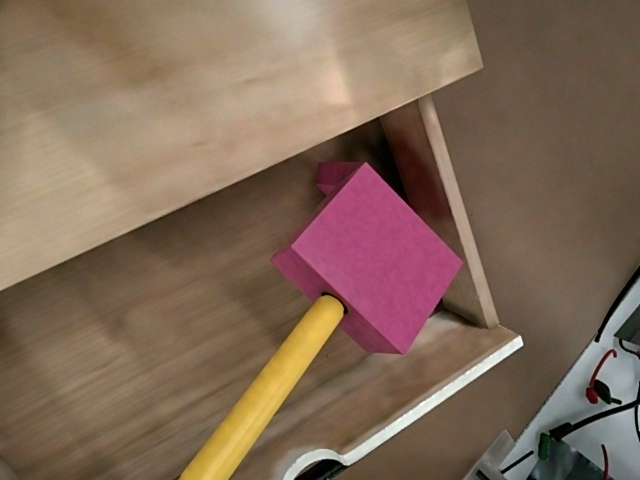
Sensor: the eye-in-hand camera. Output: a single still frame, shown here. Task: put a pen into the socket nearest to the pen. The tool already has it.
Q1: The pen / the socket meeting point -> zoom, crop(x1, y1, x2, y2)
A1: crop(260, 270, 380, 390)
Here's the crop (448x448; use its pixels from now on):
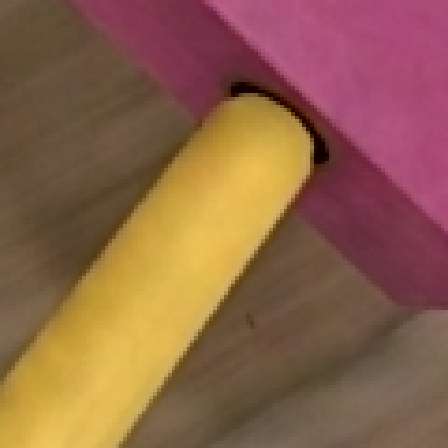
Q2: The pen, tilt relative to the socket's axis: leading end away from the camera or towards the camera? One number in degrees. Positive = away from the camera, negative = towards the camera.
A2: 8
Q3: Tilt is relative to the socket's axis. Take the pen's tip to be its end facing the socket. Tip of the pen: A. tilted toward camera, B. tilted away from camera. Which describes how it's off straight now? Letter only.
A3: B
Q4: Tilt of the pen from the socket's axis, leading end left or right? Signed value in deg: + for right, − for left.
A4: -1
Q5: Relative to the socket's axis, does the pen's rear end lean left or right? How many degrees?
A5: right, 1 degree
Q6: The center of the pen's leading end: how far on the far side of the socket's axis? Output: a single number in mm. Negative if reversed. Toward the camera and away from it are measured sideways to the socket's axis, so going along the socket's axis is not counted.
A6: -1.8
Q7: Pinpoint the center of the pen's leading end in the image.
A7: (273, 125)
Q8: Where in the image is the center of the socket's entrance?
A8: (278, 123)
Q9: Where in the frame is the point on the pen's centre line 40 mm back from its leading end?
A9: (89, 379)
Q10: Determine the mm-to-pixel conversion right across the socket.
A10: 7.7
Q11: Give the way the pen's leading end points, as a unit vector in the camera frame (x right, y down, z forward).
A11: [0.55, -0.65, 0.53]
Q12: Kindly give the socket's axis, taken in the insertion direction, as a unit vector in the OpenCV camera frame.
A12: [0.59, -0.69, 0.41]
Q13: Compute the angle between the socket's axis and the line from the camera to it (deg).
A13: 71 degrees
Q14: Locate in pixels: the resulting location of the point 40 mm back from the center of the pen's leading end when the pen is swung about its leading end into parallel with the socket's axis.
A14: (77, 381)
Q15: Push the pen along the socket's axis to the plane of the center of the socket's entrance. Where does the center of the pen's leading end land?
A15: (279, 118)
